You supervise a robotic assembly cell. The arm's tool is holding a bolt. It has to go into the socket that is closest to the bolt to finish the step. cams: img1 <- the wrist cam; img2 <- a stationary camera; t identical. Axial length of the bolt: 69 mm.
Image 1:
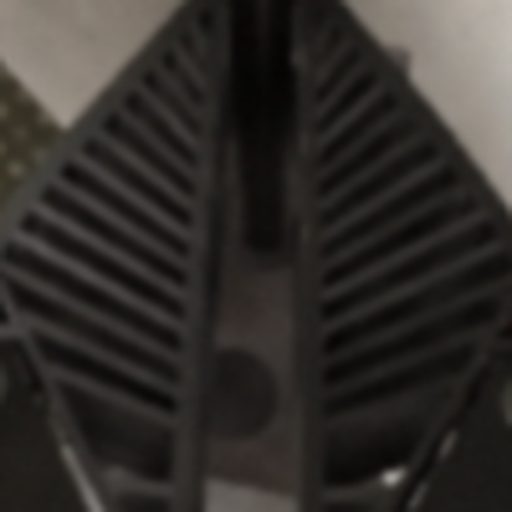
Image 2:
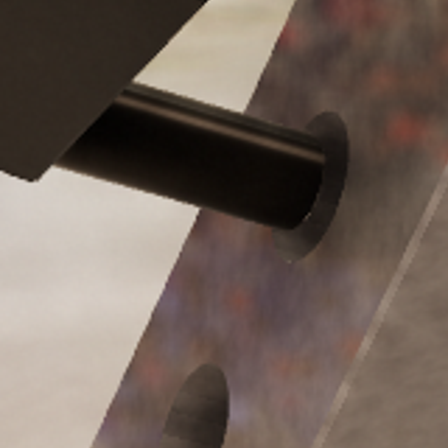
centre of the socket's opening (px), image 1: (263, 230)
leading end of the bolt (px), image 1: (264, 228)
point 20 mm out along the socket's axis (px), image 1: (273, 157)
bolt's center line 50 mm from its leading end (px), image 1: (261, 12)
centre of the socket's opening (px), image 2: (309, 186)
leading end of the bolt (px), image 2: (301, 183)
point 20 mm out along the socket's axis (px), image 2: (97, 121)
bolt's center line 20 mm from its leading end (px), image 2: (95, 124)
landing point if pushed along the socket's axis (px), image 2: (309, 185)
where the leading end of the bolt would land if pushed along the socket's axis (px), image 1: (264, 230)
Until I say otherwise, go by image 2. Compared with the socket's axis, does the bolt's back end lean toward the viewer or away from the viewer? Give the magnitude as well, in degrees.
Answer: toward, 4 degrees
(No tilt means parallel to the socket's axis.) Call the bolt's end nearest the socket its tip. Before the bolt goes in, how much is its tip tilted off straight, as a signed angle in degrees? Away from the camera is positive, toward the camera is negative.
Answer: +4°
